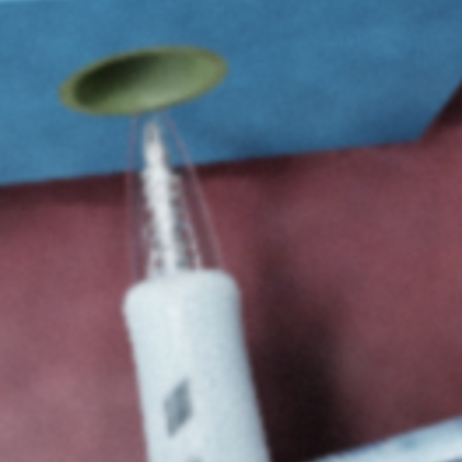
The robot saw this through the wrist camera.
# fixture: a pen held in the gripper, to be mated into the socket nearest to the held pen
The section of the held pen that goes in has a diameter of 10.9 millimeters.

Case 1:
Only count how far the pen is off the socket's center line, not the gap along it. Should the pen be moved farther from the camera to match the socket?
No
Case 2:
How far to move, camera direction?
4.6 mm toward the camera.
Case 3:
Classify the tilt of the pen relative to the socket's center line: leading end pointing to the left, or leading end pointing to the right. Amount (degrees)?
0 deg
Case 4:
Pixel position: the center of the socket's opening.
(143, 82)
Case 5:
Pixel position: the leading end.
(149, 110)
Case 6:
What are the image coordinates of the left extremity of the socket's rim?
(71, 95)
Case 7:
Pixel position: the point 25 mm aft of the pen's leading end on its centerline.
(193, 368)
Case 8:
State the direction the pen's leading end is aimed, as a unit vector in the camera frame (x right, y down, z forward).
[-0.16, -0.89, 0.42]
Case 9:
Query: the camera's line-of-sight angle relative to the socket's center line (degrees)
68 deg
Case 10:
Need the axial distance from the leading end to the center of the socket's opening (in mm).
1.2 mm
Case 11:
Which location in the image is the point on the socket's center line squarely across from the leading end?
(145, 94)
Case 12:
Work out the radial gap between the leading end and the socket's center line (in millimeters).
4.6 mm
